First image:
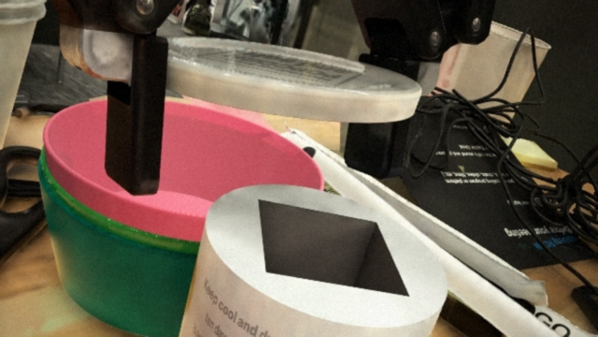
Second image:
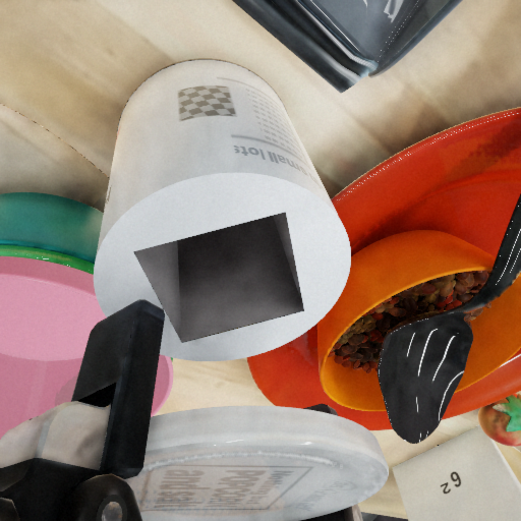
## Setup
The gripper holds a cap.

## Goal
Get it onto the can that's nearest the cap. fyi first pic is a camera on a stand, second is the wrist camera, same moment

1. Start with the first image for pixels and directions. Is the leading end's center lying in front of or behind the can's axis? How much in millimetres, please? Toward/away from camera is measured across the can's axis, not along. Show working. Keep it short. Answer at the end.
The first image: leading end at x=277, y=86, can at x=328, y=244
The second image: leading end at x=231, y=466, can at x=228, y=284
Let g be the gap along the axis, d the offset away from the first image's camera, and s the offset to the right in the first image
s ≈ -27.3 mm
In the first image it looks 36.4 mm out along the axis: 0.88 g + 0.47 d + 0.04 s = 36.4
In the second image it looks -6.9 mm across the axis (right is positive): -0.99 d + 0.11 s = -6.9
Solving: g = 40.5 mm, d = 3.9 mm
Answer: 3.9 mm behind

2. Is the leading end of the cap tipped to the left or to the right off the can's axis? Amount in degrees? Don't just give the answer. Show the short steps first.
Leading end at x=277, y=86
10 mm back along its center line: x=282, y=51
If it were straight, that would be at x=286, y=52
The difference has a component of 4.6 px to the left
At about 3.65 px/mm, that's 4.6 / 3.65 = 1.3 mm
Its back end leans asin(1.3 / 10) = 7° that way, so its leading end points to the right
Answer: 7° right

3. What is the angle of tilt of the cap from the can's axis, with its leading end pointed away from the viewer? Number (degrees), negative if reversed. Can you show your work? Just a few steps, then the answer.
Leading end at x=277, y=86
10 mm back along its center line: x=282, y=51
If it were straight, that would be at x=286, y=52
The difference has a component of 0.8 px away from the viewer
At about 0.85 px/mm, that's 0.8 / 0.85 = 0.9 mm
Its back end leans asin(0.9 / 10) = 5° that way, so its leading end points toward the viewer
Answer: -5
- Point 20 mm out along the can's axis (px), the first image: x=348, y=185
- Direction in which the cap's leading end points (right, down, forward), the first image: [-0.16, 0.95, 0.28]
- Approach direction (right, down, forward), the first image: [-0.27, 0.89, 0.38]
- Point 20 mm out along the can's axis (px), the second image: x=237, y=337
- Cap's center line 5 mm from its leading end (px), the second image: x=232, y=486
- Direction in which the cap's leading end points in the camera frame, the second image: [-0.06, -0.74, 0.66]
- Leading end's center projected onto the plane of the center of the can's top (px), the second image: x=217, y=344
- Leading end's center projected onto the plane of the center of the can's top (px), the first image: x=243, y=211
